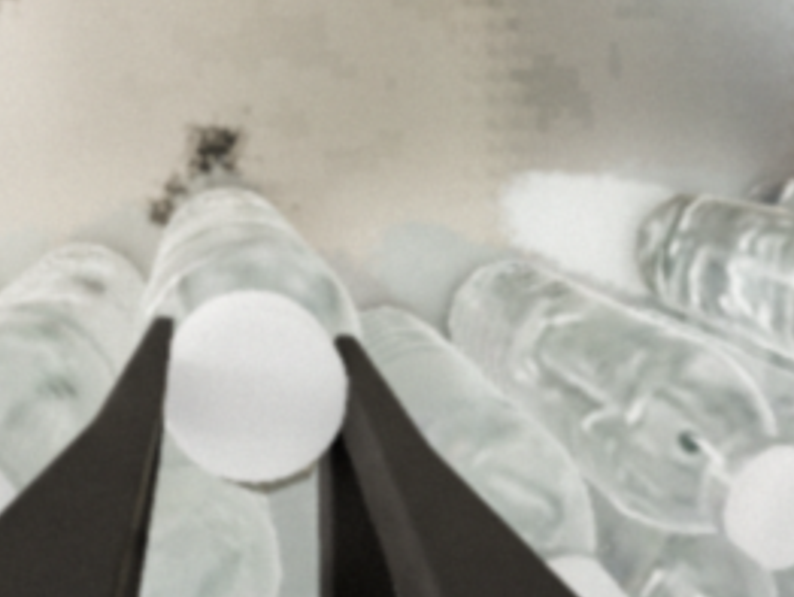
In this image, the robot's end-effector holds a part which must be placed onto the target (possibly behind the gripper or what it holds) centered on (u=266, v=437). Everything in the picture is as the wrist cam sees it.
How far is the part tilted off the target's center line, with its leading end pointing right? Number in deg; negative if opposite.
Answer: -1
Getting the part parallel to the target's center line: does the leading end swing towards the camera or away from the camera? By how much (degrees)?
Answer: Towards, 2°
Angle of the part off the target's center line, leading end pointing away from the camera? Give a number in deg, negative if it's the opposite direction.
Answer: 2
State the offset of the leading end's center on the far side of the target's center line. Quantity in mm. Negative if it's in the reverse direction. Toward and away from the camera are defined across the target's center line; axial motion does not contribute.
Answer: -13.8
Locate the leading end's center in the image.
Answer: (249, 373)
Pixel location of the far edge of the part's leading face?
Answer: (265, 451)
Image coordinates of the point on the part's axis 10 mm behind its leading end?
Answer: (254, 391)
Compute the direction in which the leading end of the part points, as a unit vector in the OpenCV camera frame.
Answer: [-0.07, -0.13, 0.99]
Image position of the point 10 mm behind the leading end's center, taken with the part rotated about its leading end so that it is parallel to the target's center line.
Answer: (253, 393)
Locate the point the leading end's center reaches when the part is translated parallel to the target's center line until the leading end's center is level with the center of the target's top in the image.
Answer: (248, 365)
